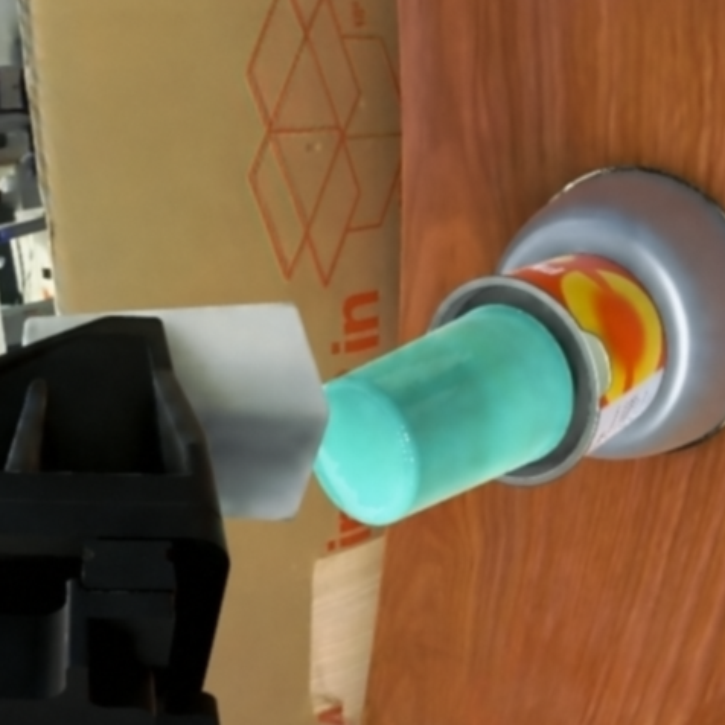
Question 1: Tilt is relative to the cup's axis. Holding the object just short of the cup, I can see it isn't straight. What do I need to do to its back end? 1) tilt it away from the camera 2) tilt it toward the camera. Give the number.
2

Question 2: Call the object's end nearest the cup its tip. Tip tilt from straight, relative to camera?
20° toward the camera.

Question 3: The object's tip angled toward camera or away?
toward

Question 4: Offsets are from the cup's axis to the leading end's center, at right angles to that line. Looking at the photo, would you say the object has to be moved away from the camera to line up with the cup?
Yes

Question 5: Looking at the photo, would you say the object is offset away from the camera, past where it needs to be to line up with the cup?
No

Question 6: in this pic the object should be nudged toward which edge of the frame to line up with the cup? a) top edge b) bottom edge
b

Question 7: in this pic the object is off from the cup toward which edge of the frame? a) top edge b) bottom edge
a

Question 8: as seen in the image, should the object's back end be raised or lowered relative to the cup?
it should be lowered.

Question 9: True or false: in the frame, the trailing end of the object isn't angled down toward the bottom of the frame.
True
